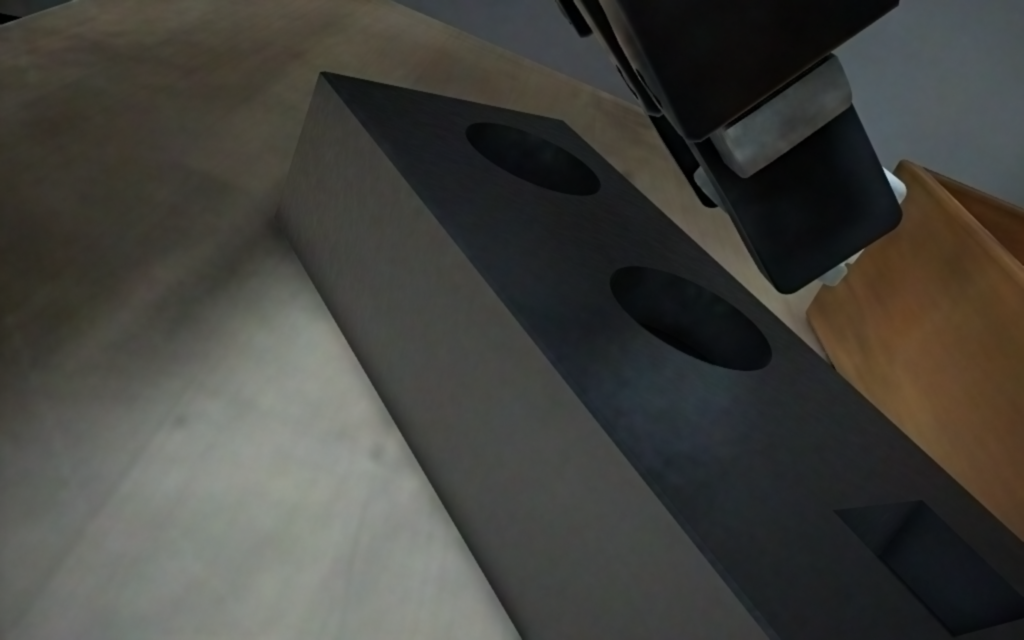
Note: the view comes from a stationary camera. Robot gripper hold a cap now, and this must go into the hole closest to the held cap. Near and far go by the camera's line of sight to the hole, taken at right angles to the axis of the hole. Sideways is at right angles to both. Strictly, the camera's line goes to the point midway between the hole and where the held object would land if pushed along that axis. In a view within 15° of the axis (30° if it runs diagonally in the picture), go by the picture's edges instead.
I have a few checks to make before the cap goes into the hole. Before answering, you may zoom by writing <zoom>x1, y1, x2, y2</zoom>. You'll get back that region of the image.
<zoom>570, 90, 920, 440</zoom>
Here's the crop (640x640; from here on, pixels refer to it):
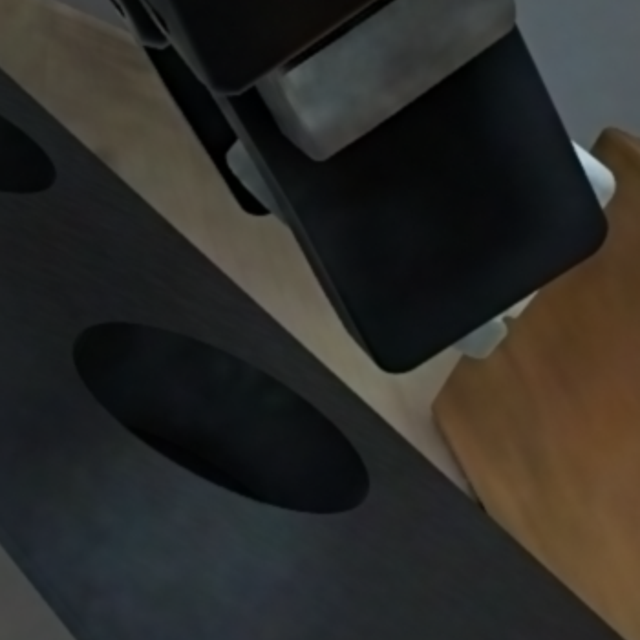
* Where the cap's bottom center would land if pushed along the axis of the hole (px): (260, 418)
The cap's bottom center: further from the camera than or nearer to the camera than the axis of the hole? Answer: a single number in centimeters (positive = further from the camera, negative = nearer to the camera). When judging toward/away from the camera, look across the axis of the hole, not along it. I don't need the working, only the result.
+0.4
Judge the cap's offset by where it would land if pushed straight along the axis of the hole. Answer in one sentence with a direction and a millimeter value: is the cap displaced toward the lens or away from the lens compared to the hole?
It is displaced 4 mm away from the lens.
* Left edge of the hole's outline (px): (78, 334)
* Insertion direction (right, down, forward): [-0.38, 0.81, 0.45]
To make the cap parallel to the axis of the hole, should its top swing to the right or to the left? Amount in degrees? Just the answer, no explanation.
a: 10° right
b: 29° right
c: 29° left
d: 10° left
d
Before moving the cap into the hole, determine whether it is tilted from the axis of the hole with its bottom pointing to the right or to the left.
Left
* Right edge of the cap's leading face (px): (485, 357)
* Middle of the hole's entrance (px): (221, 412)
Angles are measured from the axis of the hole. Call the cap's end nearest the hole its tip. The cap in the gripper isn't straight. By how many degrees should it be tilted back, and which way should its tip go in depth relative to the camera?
9°, tip away from the camera
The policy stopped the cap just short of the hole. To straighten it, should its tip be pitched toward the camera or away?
Its tip should be pitched away from the camera.
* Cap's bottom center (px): (353, 255)
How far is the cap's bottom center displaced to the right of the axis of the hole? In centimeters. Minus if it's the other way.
+0.3
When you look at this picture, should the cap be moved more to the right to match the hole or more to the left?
left
